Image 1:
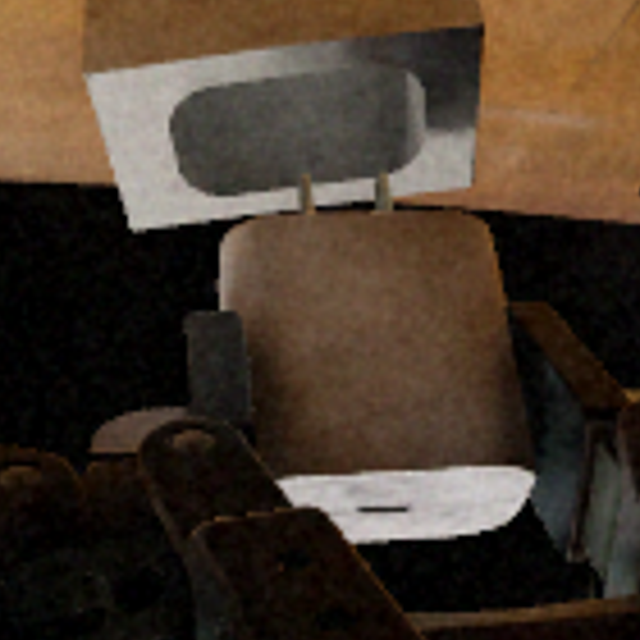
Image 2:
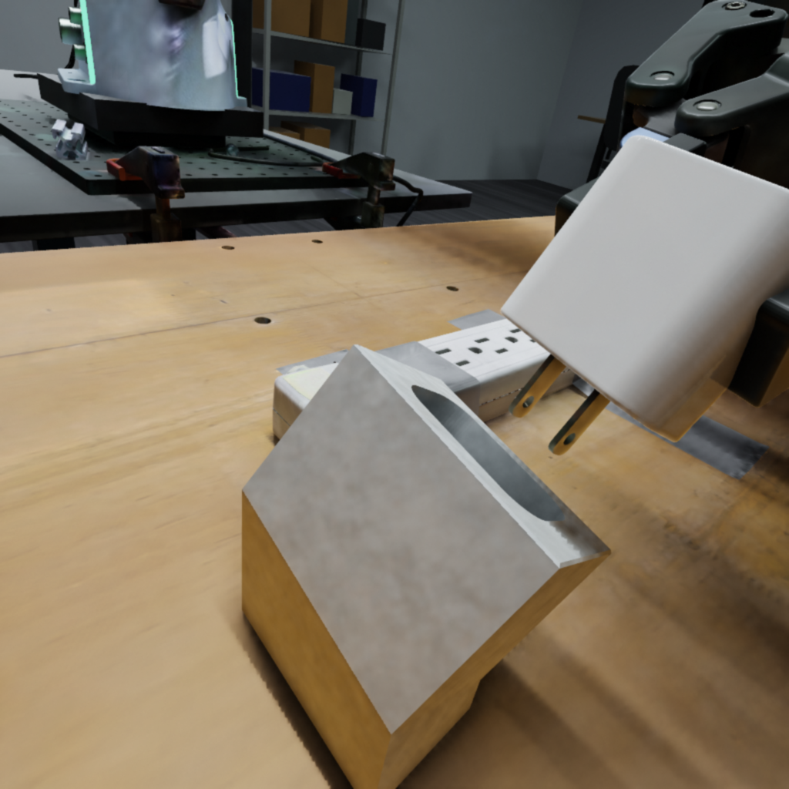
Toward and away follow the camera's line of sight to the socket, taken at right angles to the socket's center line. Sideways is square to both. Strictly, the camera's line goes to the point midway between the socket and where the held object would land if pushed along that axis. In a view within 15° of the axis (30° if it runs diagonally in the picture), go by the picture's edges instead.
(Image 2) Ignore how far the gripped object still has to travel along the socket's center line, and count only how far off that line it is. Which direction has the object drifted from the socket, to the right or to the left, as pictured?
It has drifted to the right.
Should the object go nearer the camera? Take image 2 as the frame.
No
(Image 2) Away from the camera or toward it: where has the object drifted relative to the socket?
Toward it
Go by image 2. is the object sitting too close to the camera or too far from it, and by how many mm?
too close to the camera, 3.2 mm
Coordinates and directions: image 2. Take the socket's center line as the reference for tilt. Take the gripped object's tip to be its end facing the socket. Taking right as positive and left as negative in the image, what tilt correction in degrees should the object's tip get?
-3°
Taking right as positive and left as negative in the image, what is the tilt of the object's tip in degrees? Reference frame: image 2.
3°
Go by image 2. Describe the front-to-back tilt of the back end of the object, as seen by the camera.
Leaning toward the camera
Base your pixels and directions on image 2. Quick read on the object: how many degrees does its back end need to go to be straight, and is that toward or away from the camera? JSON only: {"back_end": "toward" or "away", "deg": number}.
{"back_end": "away", "deg": 3}
